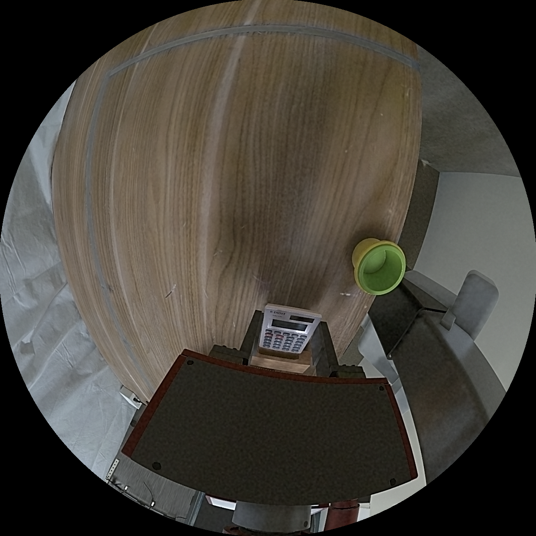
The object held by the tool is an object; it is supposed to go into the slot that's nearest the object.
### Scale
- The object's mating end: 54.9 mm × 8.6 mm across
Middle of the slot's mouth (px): (278, 353)
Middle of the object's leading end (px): (280, 348)
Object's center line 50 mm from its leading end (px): (287, 329)
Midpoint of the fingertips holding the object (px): (288, 327)
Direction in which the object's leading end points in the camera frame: [-0.10, 0.75, 0.65]
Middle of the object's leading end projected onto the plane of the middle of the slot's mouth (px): (279, 350)
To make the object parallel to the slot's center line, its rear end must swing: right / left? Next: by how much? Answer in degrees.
Left, 1 deg
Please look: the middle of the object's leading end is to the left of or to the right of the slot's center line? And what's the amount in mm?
Right, 0.1 mm
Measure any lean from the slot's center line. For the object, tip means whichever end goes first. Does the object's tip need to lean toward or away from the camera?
It needs to lean away from the camera.
